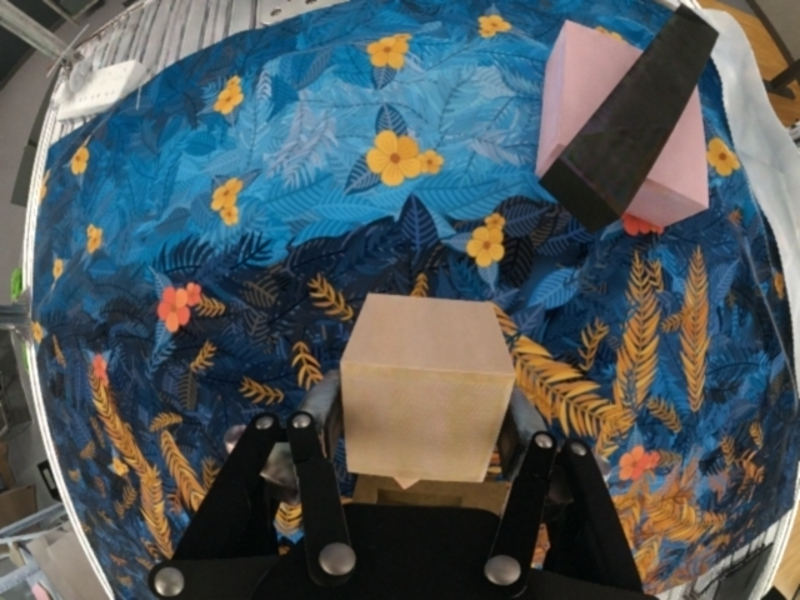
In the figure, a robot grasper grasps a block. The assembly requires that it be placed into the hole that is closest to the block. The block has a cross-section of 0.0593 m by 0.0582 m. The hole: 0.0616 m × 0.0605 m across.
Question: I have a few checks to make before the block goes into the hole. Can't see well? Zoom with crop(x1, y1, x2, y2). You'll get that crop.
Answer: crop(190, 260, 530, 600)
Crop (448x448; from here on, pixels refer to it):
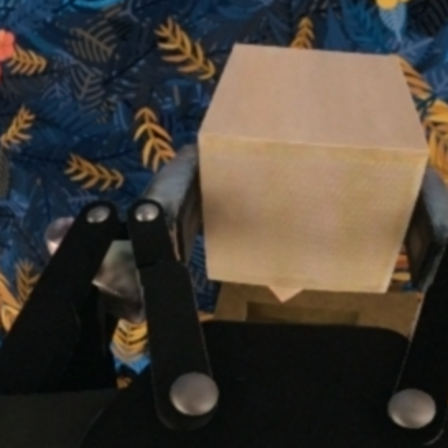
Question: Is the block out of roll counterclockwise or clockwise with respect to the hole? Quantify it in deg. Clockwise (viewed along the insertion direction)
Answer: counterclockwise, 1°
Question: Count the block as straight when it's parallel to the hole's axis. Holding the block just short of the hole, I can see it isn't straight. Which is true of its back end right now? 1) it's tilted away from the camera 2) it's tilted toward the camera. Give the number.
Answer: 2
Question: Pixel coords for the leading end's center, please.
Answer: [300, 228]
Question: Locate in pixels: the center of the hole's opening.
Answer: [298, 352]
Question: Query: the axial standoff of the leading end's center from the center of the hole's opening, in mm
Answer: 89.4 mm
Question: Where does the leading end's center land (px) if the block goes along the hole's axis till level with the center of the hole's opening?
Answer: [286, 350]
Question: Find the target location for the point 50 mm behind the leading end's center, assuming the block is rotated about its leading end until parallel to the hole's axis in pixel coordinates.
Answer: [312, 112]
